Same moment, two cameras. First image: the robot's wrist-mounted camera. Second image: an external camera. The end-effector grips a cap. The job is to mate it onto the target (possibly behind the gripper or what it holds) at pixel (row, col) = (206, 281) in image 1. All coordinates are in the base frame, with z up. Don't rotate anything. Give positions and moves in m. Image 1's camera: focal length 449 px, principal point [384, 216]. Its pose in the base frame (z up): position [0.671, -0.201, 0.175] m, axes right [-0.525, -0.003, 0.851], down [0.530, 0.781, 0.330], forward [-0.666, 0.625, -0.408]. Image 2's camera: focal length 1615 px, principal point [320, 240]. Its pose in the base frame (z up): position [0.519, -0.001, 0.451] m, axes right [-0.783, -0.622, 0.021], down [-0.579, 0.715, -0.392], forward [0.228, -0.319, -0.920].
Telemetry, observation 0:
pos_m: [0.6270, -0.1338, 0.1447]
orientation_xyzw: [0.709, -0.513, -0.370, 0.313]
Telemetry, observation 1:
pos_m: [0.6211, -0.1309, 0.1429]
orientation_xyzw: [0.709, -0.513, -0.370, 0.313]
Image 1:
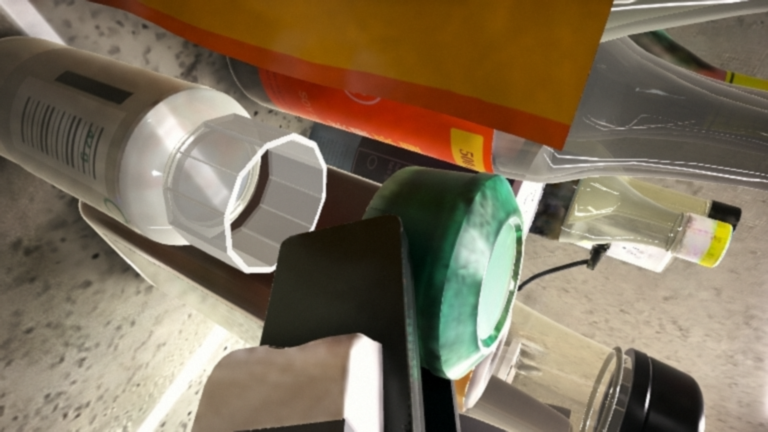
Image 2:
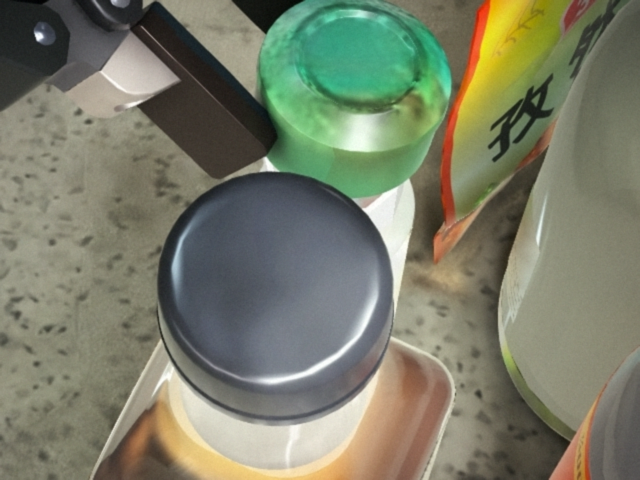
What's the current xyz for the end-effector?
[0.6211, -0.1309, 0.1429]
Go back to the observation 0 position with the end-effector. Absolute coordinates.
[0.6270, -0.1338, 0.1447]
